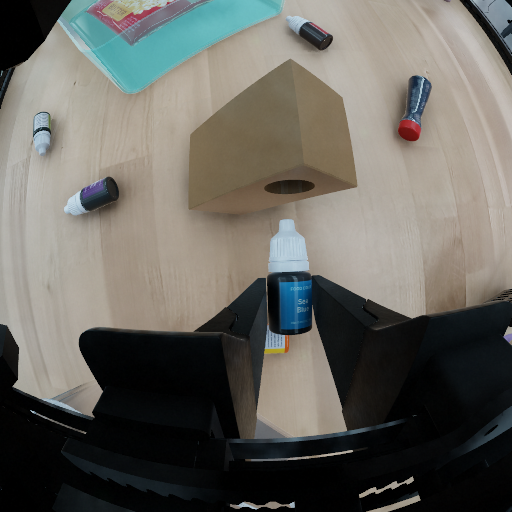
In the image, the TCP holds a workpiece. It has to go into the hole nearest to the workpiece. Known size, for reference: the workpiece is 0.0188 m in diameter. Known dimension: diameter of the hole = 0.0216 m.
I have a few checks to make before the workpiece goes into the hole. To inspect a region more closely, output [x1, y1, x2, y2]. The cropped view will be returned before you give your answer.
[150, 130, 380, 360]
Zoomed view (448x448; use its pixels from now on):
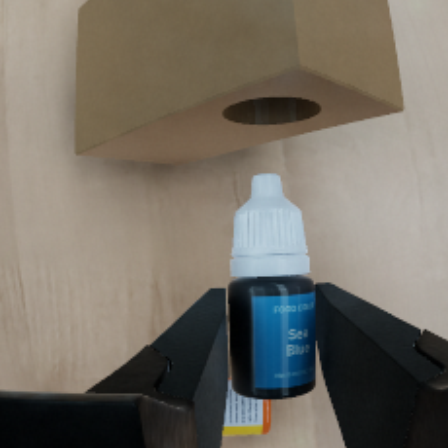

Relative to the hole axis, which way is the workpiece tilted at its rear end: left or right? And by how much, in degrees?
0°

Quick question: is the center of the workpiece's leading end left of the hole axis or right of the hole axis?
Left

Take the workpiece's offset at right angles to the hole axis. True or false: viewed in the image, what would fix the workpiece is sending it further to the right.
True

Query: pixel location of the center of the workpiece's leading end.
(266, 175)

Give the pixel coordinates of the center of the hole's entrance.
(271, 112)

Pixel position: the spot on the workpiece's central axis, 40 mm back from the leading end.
(273, 358)

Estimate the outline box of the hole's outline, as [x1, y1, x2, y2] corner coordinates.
[221, 96, 321, 124]

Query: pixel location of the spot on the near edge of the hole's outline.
(271, 96)

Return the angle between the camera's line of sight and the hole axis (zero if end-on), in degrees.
74°

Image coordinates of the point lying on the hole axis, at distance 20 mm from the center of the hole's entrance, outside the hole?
(277, 203)

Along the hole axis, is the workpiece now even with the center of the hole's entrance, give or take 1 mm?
No

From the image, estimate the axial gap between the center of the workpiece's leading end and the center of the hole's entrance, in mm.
13.3 mm

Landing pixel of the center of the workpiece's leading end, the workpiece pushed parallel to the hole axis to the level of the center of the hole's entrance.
(262, 116)

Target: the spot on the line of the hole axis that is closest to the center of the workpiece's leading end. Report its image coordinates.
(275, 172)

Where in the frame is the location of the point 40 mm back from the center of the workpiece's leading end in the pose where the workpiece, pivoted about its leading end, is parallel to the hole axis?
(273, 358)
